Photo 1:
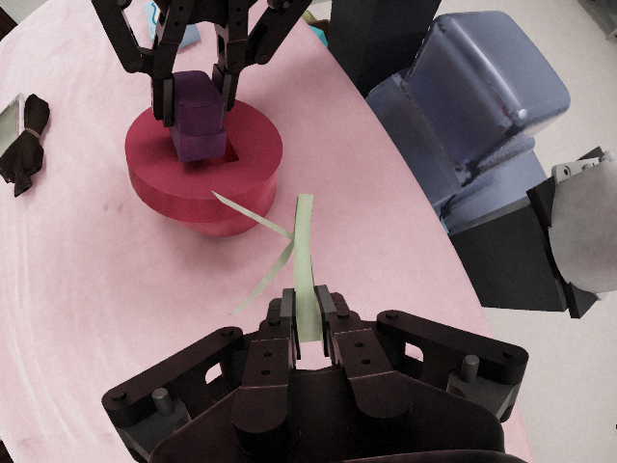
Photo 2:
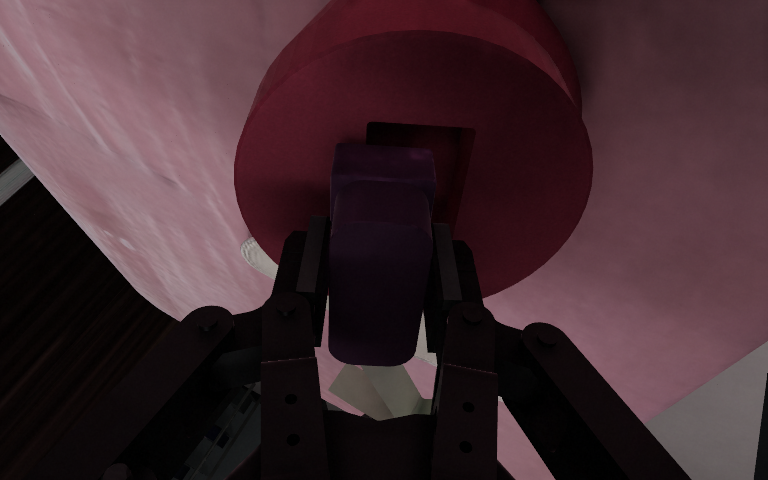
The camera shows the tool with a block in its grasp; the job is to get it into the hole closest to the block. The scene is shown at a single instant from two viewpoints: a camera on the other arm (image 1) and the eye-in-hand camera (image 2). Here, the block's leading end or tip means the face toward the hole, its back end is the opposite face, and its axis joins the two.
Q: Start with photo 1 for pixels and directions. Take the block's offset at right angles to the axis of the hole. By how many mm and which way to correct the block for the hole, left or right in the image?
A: 9.8 mm right
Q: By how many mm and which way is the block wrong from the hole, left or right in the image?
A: 9.8 mm left
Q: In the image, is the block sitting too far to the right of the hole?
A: No
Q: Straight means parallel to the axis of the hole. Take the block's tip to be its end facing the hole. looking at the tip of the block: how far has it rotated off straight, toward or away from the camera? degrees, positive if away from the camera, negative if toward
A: -6°
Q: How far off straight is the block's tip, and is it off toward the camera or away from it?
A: 6°, toward the camera
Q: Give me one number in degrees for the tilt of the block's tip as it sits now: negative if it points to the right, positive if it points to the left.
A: -2°
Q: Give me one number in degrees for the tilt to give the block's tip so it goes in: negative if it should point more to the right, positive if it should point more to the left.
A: +2°
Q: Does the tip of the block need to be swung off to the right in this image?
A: No.
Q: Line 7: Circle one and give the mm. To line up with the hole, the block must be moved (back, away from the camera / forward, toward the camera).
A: Back, away from the camera, 7.6 mm
